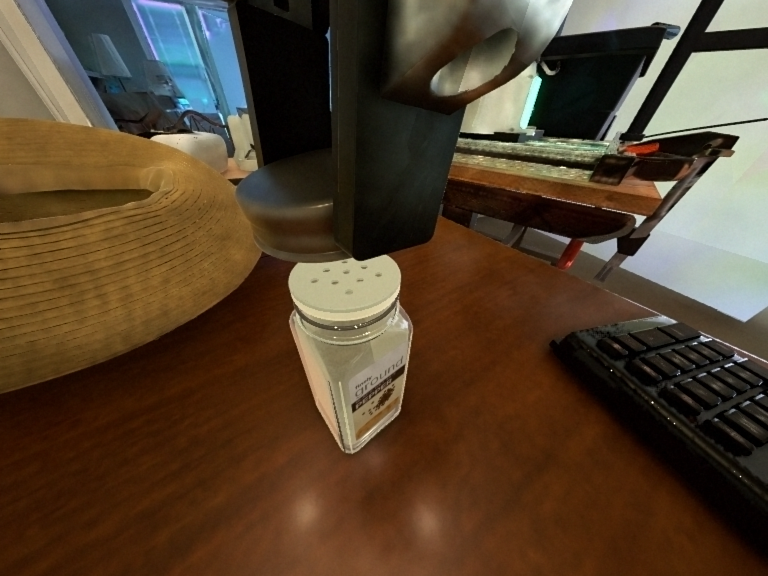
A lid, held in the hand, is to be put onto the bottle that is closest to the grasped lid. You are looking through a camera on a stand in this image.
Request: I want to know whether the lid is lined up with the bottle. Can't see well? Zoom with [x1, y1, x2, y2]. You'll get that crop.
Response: [210, 110, 490, 390]
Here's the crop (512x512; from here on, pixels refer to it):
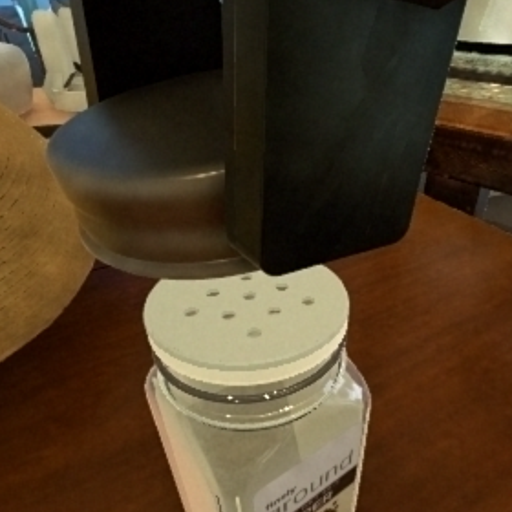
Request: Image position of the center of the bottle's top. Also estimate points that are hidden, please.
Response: [249, 295]
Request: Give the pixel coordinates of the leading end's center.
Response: [232, 190]
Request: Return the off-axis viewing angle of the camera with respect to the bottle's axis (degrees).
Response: 56
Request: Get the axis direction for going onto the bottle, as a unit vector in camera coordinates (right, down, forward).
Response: [-0.03, 0.79, 0.62]
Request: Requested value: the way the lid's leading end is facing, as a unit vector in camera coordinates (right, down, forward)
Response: [0.09, 0.70, 0.70]
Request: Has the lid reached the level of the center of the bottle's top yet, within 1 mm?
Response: No
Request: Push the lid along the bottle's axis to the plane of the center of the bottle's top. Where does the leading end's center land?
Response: [244, 310]
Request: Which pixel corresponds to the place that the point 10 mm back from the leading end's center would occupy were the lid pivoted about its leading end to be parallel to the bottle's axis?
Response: [225, 119]
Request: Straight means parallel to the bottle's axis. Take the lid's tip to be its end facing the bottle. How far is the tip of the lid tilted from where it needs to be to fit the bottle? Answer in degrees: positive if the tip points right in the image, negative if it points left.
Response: +8°
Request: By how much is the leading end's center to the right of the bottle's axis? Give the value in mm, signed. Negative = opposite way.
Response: -1
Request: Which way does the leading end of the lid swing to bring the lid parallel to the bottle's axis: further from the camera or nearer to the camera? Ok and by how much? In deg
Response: 5° nearer
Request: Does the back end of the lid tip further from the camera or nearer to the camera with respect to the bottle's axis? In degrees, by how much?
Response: 5° nearer
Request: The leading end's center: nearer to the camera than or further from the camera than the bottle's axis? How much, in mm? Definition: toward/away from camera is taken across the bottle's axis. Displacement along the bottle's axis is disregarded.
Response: 5 mm nearer
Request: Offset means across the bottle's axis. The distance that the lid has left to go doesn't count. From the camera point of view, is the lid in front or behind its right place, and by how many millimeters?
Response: In front, 5 mm
